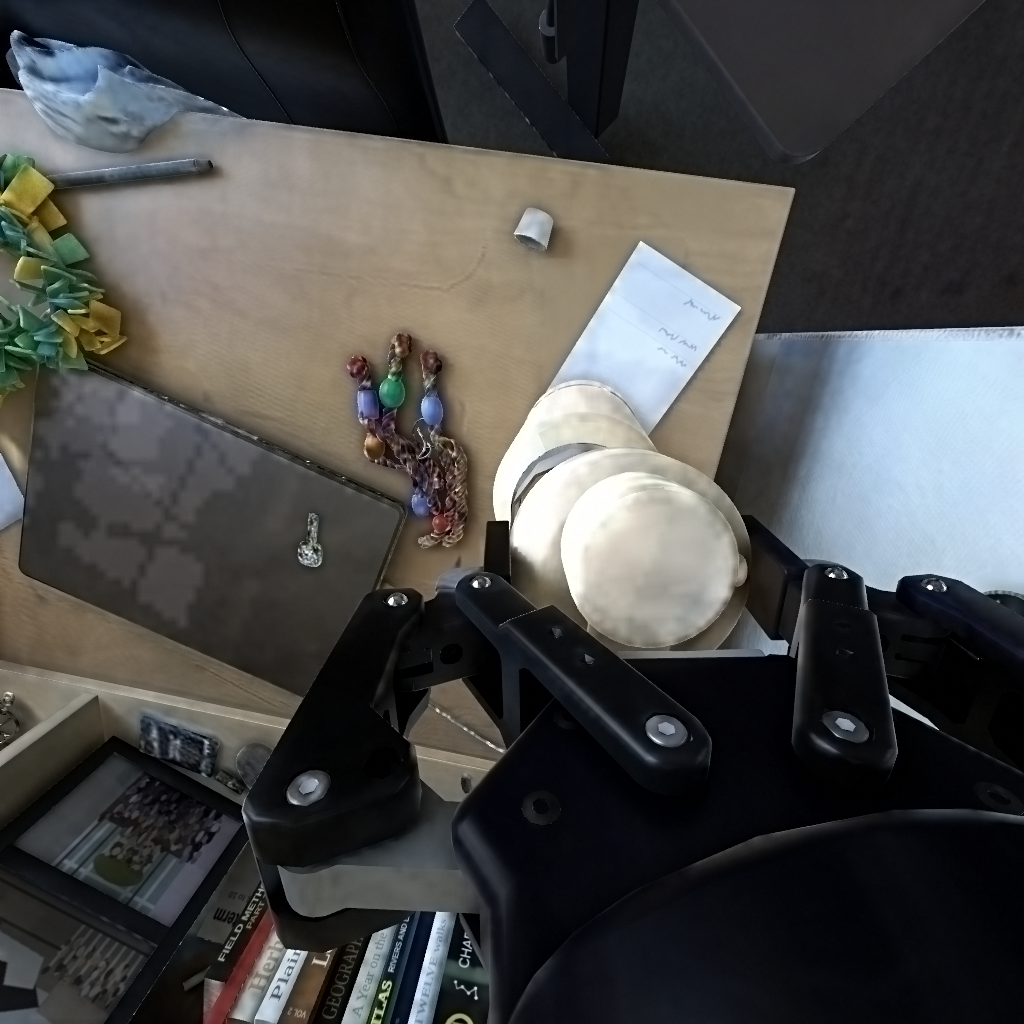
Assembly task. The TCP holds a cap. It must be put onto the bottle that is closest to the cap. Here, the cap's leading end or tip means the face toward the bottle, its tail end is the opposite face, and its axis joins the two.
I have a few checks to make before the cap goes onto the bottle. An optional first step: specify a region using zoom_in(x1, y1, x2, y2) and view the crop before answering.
zoom_in(450, 280, 850, 680)
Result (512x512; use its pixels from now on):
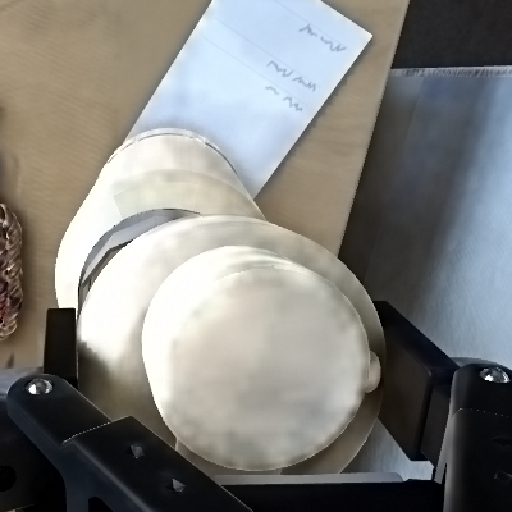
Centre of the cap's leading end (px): (211, 349)
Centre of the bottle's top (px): (166, 321)
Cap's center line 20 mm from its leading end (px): (227, 375)
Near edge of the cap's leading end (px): (199, 213)
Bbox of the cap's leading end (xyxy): [75, 213, 348, 474]
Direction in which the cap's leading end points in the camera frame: [0.01, -0.22, 0.98]
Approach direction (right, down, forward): [0.12, -0.31, 0.94]
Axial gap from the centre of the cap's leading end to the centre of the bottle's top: 53.3 mm
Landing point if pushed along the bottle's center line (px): (200, 287)
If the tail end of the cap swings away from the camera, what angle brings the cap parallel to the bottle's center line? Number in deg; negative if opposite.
5
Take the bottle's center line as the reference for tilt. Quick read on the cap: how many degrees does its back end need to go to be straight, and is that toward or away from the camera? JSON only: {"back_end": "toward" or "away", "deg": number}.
{"back_end": "away", "deg": 5}
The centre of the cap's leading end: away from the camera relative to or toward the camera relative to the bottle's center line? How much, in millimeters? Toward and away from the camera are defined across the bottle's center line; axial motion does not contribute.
Toward, 10.9 mm
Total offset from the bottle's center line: 16.4 mm
